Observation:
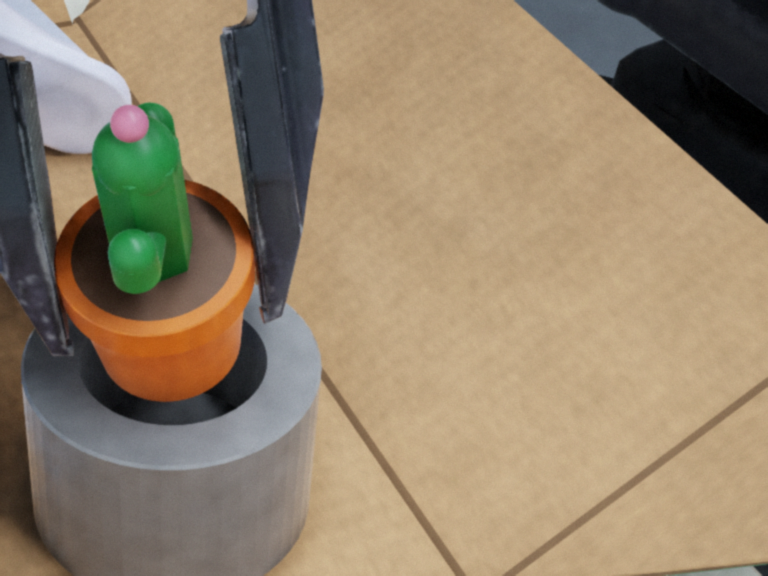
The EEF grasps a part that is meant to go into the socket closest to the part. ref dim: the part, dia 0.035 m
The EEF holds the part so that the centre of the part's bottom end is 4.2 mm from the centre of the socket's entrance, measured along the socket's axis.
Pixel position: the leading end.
(170, 341)
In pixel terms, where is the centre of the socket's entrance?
(173, 358)
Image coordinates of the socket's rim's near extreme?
(173, 425)
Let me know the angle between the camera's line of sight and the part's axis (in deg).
33.5°
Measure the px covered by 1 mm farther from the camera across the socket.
3.5
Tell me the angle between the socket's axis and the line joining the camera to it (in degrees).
47.3°
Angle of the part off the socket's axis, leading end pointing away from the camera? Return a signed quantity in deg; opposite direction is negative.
14.9
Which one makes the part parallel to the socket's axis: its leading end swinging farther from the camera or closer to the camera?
closer
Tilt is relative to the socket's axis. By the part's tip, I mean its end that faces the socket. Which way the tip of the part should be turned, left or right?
It should be turned to the left.
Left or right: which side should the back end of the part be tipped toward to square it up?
Right
